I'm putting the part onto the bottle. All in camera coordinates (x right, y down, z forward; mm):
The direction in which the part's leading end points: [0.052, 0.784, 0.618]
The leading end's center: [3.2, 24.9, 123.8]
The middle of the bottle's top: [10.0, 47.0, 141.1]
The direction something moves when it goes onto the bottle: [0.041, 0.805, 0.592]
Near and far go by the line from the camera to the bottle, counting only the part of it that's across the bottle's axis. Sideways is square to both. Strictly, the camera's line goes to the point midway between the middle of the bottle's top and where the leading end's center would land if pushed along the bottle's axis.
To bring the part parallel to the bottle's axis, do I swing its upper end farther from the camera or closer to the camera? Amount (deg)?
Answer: Farther, 2°
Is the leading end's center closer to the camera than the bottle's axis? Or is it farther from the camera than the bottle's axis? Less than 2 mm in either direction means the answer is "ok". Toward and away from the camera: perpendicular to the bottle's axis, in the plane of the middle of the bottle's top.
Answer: ok
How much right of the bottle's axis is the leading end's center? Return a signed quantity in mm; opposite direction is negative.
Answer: -5.7
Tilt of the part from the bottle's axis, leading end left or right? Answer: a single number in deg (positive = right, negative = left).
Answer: 1
